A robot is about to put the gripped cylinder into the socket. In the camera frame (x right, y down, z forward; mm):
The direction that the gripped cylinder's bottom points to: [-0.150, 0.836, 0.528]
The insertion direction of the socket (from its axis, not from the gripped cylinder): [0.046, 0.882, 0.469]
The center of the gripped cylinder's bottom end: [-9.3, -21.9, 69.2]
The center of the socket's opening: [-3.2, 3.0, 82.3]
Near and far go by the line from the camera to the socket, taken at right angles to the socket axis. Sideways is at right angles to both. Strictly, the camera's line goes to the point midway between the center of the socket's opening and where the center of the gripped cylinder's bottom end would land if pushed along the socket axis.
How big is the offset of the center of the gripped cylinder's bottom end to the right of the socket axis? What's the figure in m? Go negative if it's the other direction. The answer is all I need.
-0.0048
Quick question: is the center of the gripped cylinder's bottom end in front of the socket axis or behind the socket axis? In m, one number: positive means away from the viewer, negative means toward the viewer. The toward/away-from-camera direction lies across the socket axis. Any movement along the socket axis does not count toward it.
0.0007
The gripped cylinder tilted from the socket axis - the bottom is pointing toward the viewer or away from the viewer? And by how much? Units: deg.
5° away
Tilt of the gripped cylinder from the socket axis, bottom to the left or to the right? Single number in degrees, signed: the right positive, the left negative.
-11
